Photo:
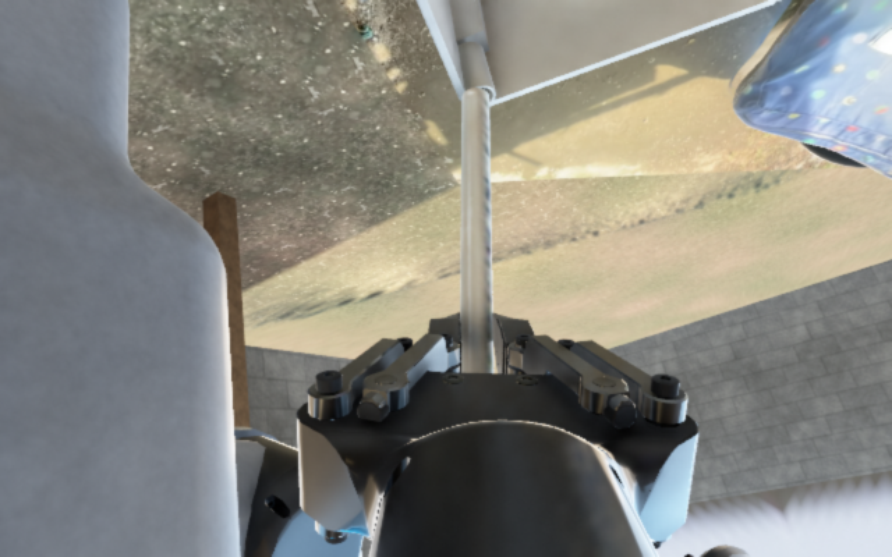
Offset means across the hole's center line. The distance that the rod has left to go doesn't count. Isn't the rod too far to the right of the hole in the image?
No

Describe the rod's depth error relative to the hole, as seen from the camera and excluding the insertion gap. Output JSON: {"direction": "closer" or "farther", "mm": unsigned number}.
{"direction": "closer", "mm": 6.2}

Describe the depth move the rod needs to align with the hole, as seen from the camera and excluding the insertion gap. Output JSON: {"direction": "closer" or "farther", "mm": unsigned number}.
{"direction": "farther", "mm": 6.2}

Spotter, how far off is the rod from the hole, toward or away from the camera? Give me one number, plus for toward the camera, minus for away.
+6.2 mm

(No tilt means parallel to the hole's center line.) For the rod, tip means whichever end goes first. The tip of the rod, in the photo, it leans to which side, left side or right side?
right
